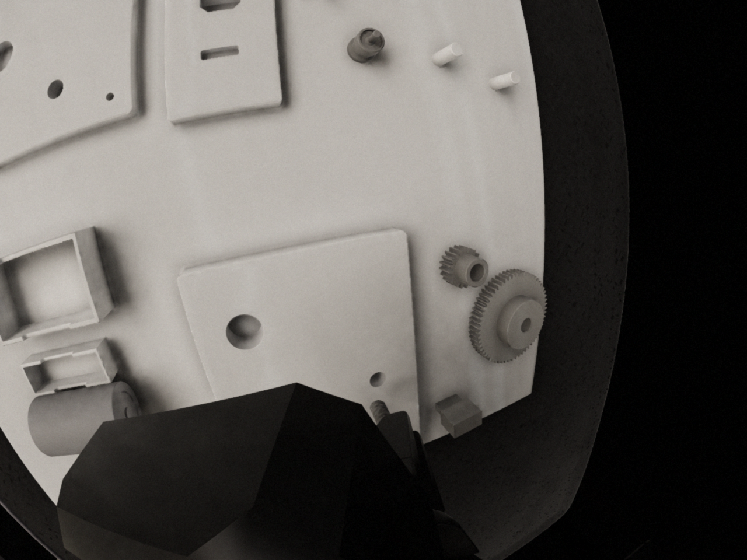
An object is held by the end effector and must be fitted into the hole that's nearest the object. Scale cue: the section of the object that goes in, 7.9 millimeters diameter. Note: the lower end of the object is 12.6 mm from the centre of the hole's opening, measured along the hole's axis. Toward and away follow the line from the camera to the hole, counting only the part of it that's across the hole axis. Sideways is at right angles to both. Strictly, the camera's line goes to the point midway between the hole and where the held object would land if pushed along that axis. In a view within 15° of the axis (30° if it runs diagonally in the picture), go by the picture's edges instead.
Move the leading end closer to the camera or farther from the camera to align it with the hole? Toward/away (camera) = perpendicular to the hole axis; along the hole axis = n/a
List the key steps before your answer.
Leading end at [377, 405], hole at [378, 379]
Gap along the axis ≈ 12.6 mm
Pushed straight in, it lands at [368, 392]
Its miss has a component of 5.4 px farther from the camera
Scale that way ≈ 1.46 px/mm
Offset = 5.4 / 1.46 = 3.7 mm
Final answer: Closer
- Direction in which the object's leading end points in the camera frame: [-0.27, -0.29, 0.92]
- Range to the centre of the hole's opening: 18.1 cm
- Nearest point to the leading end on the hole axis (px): [387, 392]
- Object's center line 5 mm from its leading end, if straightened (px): [381, 411]
